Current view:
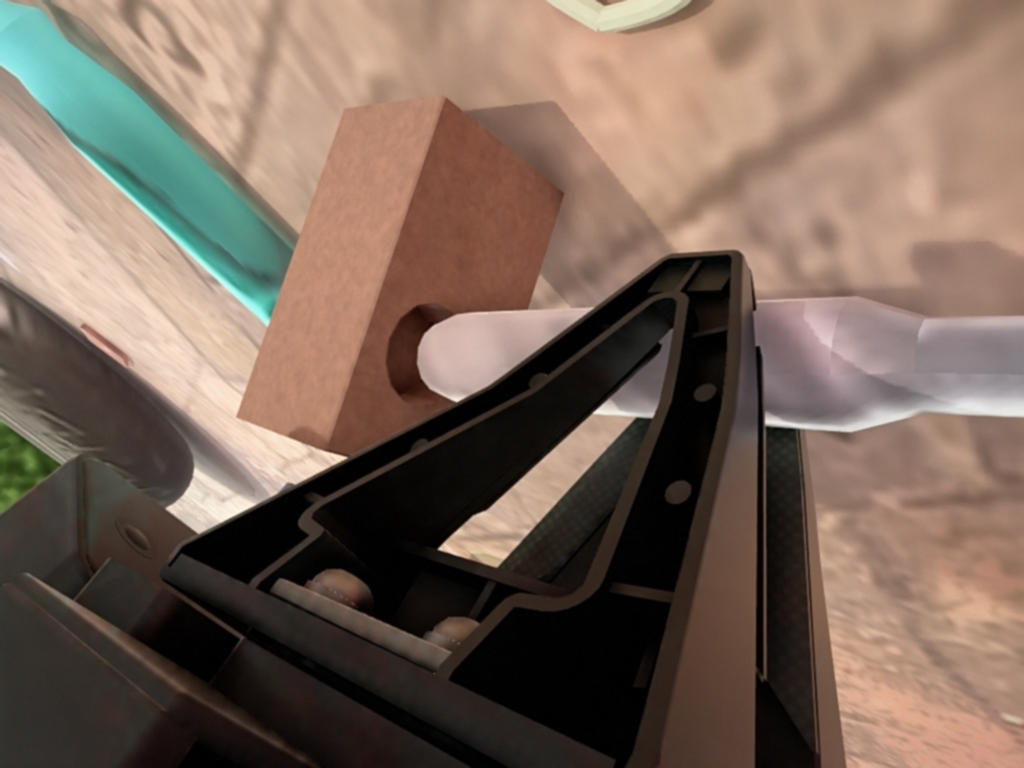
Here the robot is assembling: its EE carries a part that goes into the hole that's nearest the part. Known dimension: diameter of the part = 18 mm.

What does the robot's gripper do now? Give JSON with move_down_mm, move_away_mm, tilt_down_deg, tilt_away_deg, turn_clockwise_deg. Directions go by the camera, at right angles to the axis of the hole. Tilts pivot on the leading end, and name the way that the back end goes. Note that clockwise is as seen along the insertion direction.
{"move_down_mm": -0.1, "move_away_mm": 0.5, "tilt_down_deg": 7, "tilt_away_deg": 0, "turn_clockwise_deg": 0}

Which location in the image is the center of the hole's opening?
[427, 354]

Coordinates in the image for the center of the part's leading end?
[443, 358]

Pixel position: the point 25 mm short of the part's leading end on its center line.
[539, 359]

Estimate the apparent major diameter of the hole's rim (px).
104

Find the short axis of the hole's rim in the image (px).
77

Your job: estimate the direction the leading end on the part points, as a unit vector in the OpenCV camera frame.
[-0.75, -0.03, 0.66]

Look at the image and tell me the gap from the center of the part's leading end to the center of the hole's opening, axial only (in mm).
5

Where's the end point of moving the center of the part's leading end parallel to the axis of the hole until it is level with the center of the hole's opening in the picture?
[425, 354]
